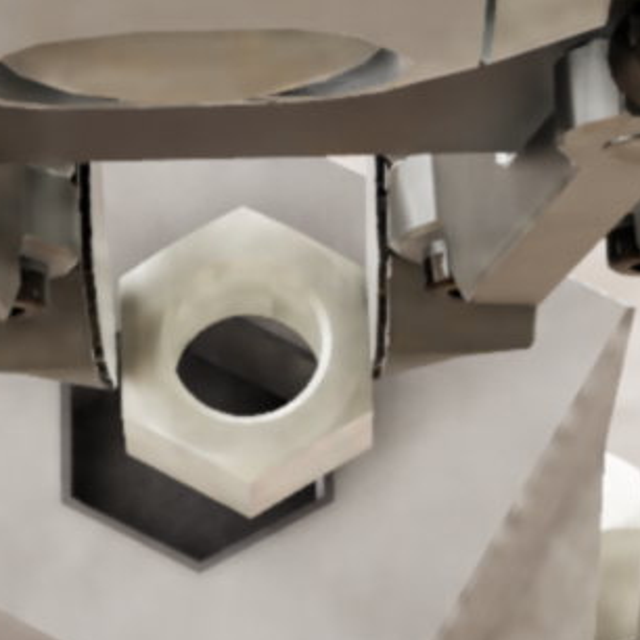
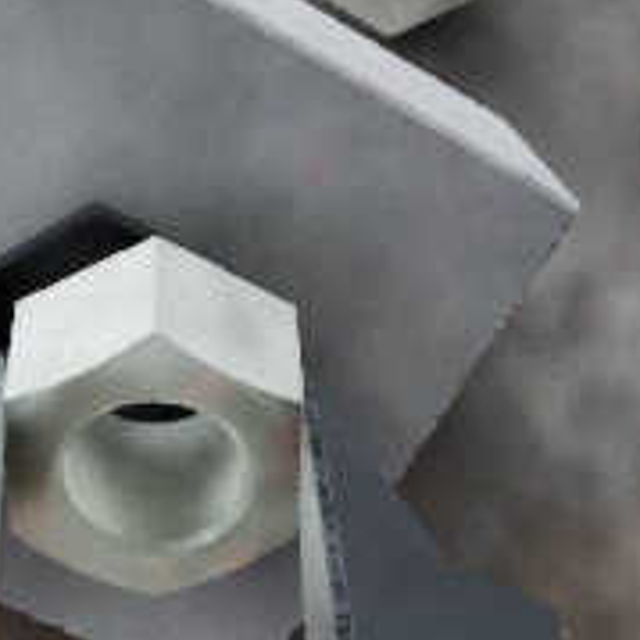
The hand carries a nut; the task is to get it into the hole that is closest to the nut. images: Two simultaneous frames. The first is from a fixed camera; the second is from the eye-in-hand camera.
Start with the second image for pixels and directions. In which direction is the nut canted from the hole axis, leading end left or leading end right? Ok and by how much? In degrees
right, 5.0 deg
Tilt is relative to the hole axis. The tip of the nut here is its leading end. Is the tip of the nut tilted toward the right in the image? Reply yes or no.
yes
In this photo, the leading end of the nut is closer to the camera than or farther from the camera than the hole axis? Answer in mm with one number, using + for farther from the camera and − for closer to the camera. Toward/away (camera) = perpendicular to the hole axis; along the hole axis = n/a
-1.5
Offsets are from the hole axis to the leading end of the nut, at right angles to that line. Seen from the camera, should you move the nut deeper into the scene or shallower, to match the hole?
Deeper
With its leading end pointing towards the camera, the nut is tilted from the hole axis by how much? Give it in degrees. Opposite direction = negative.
+12.0
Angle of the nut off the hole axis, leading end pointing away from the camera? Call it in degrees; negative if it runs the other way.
-12.0
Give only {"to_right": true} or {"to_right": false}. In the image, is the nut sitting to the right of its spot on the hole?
{"to_right": true}
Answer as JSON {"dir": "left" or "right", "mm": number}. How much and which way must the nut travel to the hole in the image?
{"dir": "left", "mm": 4.2}
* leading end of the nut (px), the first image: (248, 386)
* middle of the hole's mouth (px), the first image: (196, 431)
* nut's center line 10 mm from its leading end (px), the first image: (246, 354)
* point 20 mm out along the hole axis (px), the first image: (207, 315)
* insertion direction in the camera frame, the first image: [-0.08, 0.49, 0.87]
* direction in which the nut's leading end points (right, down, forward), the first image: [-0.02, 0.29, 0.96]
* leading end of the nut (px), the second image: (155, 358)
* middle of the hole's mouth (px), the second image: (98, 362)
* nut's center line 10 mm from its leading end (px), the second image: (153, 442)
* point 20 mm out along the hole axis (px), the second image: (107, 481)
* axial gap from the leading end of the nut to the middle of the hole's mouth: 4.1 mm
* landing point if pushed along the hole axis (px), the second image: (151, 336)
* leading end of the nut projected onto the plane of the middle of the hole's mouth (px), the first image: (245, 409)
